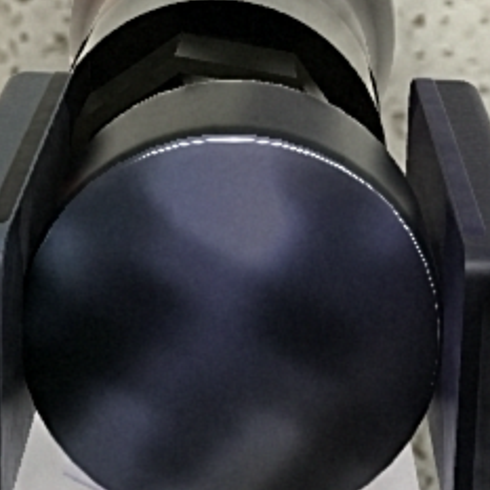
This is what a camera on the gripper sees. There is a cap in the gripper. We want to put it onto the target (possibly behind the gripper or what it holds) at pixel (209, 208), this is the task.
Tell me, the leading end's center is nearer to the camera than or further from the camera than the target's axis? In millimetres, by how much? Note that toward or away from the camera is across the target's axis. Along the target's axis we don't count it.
Further, 3.3 mm
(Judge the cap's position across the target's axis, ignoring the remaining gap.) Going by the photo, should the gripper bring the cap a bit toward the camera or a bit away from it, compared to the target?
A bit toward the camera, 3.3 mm.
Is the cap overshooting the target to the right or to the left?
right
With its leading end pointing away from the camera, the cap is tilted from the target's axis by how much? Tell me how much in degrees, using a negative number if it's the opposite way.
-4
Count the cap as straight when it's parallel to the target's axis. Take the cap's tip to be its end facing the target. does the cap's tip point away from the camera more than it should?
no
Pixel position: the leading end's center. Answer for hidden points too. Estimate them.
(235, 261)
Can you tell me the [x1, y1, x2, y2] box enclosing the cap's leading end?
[43, 76, 428, 440]
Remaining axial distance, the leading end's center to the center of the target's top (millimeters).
2.9 mm
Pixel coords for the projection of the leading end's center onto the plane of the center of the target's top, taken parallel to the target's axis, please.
(236, 248)
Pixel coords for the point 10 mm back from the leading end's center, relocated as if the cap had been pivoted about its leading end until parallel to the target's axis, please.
(232, 314)
